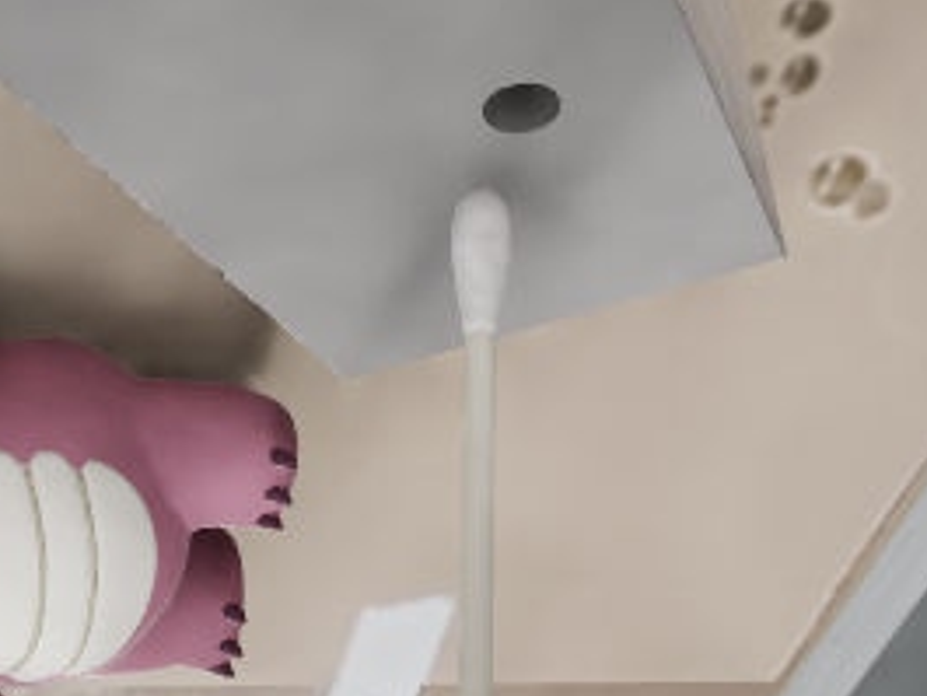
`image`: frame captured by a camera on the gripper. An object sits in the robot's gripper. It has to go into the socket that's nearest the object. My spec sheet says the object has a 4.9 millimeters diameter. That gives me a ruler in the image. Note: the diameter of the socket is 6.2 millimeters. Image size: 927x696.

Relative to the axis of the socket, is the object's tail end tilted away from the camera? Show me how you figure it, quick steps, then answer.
If it were straight, the object would be seen about 55° from end-on
It's seen about 58° from end-on
Its tail end leans 58 - 55 = 3° away from the camera, so its leading end points towards the camera
=> yes
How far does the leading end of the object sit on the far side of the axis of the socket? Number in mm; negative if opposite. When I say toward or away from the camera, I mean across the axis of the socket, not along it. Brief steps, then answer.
Leading end at (482, 187), socket at (521, 108)
Gap along the axis ≈ 0.2 mm
Pushed straight in, it lands at (481, 184)
Its miss has a component of 70.2 px away from the camera
Scale that way ≈ 7.36 px/mm
Offset = 70.2 / 7.36 = 9.5 mm
=> +9.5
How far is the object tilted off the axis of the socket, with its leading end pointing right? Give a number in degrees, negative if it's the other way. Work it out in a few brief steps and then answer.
Leading end at (482, 187)
30 mm back along its center line: (478, 527)
If it were straight, that would be at (520, 519)
The difference has a component of 43.1 px left
At about 13.37 px/mm, that's 43.1 / 13.37 = 3.2 mm
Its tail end leans asin(3.2 / 30) = 6° that way, so its leading end points right
=> +6
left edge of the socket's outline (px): (482, 113)
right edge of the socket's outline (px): (561, 103)
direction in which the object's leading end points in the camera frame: [0.00, -0.91, 0.42]
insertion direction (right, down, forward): [-0.10, -0.88, 0.46]
